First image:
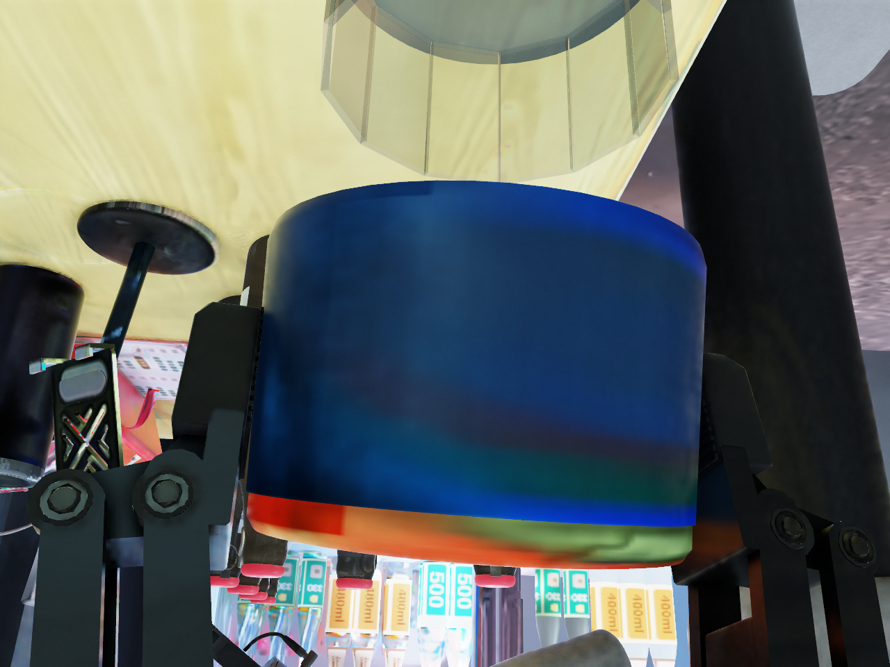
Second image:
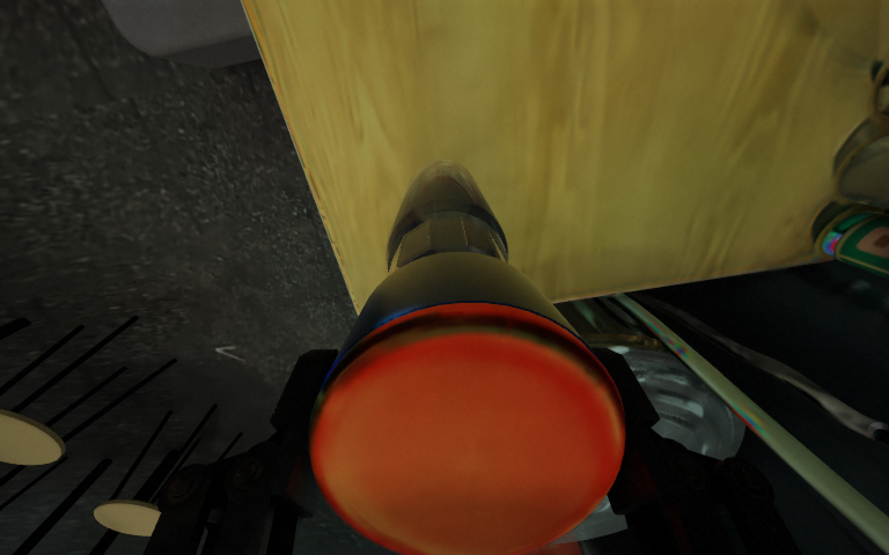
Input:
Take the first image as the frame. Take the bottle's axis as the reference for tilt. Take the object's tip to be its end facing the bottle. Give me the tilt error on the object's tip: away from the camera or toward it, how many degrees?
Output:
Toward the camera, 11.9°
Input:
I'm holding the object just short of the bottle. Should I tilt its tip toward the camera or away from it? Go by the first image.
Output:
Away from the camera.
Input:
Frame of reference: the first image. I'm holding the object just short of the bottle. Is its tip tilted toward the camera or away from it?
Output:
Toward the camera.
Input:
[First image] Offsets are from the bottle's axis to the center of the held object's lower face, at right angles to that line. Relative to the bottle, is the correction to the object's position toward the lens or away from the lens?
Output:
Toward the lens
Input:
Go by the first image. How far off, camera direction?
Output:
4.3 mm too far from the camera.
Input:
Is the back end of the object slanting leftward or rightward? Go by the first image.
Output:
It slants leftward.
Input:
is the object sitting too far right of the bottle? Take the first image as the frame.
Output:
no
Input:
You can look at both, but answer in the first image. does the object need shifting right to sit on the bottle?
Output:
yes
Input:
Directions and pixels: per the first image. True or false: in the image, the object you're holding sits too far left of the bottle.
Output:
True
